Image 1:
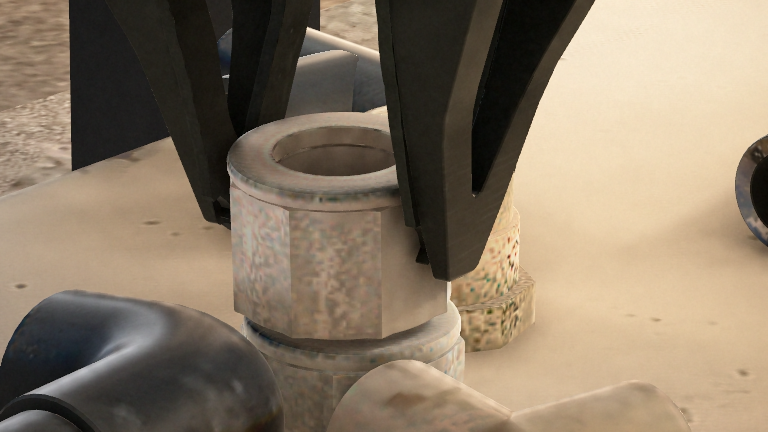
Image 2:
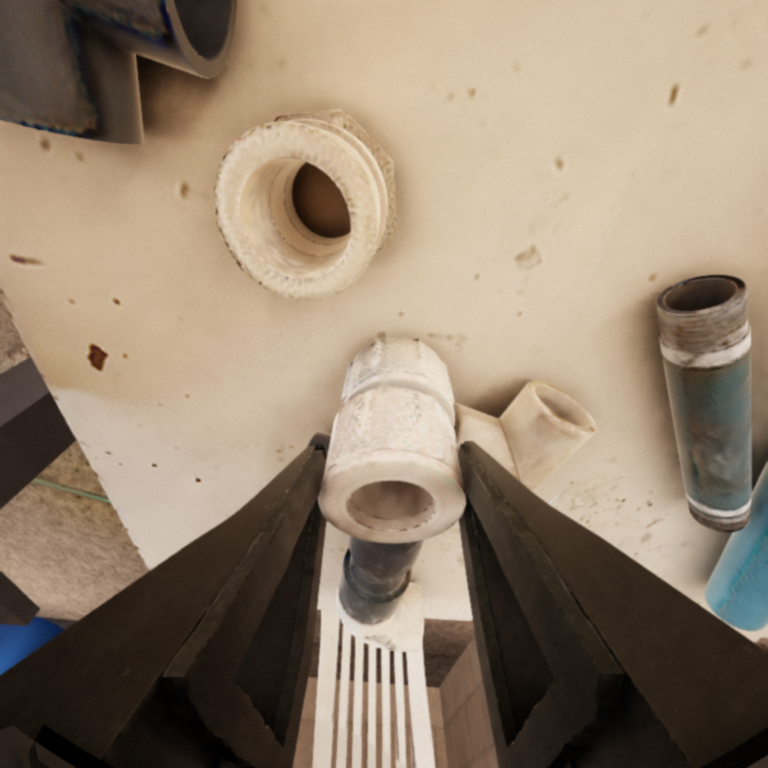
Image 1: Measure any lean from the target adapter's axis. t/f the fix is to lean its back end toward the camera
false

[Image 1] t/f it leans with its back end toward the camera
true

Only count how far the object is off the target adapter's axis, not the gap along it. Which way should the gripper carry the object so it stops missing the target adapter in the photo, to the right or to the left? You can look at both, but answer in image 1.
It should carry it to the right.

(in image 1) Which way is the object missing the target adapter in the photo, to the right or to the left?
It's missing it to the left.

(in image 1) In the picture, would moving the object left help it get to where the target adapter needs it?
No

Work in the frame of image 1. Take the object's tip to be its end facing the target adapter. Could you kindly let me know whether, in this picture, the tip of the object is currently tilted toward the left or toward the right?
The tip is tilted toward the right.

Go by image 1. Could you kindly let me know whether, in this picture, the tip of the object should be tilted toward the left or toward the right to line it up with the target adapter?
The tip should be tilted toward the left.
